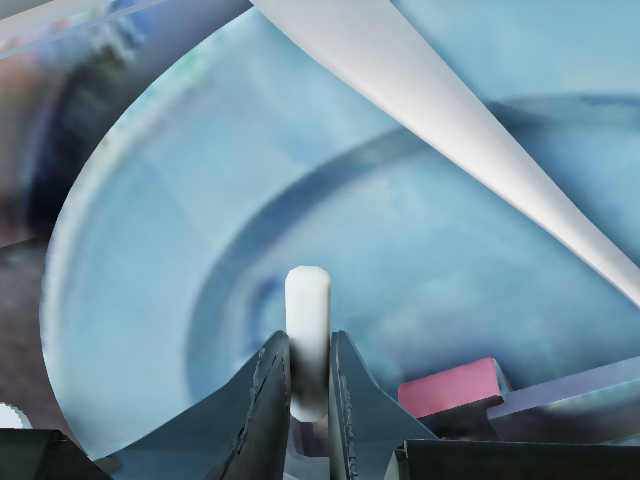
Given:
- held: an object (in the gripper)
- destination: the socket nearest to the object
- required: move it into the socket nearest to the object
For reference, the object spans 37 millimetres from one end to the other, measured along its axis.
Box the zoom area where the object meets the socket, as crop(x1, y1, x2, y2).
crop(160, 240, 400, 480)
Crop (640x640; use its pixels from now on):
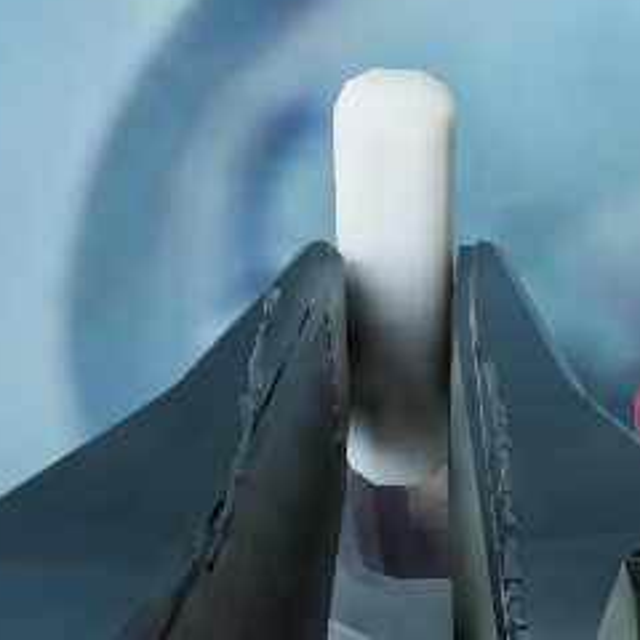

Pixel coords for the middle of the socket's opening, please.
(431, 520)

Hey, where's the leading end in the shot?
(398, 467)

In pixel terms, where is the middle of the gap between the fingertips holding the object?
(397, 224)

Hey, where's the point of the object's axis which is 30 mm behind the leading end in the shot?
(395, 163)

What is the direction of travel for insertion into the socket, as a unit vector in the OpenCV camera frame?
[0.08, 0.79, 0.61]

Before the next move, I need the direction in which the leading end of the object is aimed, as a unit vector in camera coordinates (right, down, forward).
[0.00, 0.85, 0.53]

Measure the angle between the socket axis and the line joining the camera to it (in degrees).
38°

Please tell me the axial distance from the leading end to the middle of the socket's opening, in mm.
2.7 mm

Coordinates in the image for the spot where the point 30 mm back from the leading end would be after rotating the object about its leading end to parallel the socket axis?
(360, 190)

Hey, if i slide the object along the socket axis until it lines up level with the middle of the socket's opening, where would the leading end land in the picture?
(401, 488)

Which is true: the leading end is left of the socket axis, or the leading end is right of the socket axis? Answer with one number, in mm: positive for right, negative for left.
-2.1

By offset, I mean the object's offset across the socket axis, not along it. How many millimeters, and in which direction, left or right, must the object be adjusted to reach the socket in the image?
2.1 mm, right

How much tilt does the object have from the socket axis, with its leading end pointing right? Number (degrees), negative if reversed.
-5

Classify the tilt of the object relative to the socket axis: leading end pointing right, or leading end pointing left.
left

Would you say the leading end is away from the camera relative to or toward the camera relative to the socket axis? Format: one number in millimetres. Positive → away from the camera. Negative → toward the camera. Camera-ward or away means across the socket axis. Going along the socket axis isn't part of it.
3.5

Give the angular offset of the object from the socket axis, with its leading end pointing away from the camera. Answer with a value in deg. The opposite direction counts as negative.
-5

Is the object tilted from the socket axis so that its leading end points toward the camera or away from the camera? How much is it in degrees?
toward, 5°
